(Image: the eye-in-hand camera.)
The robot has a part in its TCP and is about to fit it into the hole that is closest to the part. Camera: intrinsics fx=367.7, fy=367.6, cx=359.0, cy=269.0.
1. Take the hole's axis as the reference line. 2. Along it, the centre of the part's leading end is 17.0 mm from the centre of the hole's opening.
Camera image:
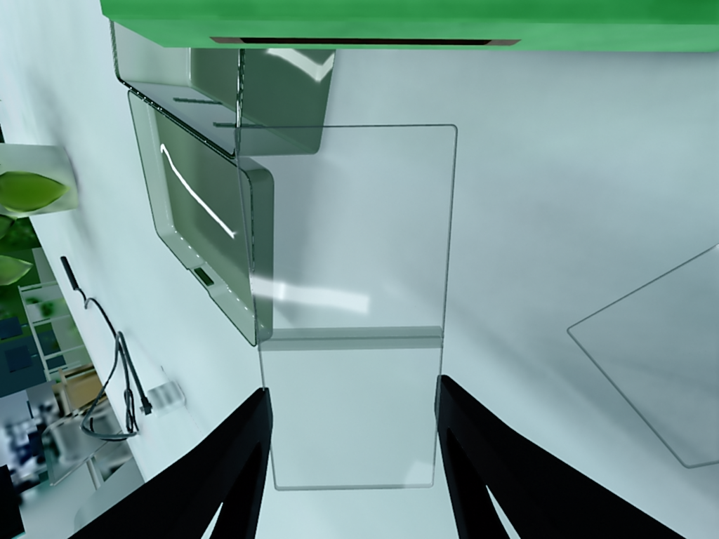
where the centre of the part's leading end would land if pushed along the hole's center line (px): (344, 38)
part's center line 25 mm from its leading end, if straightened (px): (346, 234)
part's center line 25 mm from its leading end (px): (348, 234)
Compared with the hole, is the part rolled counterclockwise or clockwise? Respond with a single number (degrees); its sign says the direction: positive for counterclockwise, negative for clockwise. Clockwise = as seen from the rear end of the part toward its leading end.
1
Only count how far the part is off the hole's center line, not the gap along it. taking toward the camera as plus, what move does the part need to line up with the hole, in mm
-2.3 mm
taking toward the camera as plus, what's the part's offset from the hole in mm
+2.3 mm
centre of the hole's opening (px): (366, 41)
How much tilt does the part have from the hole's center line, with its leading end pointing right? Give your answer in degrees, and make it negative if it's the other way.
-1
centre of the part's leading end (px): (345, 125)
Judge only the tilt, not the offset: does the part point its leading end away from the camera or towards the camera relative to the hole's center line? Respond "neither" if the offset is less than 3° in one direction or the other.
neither
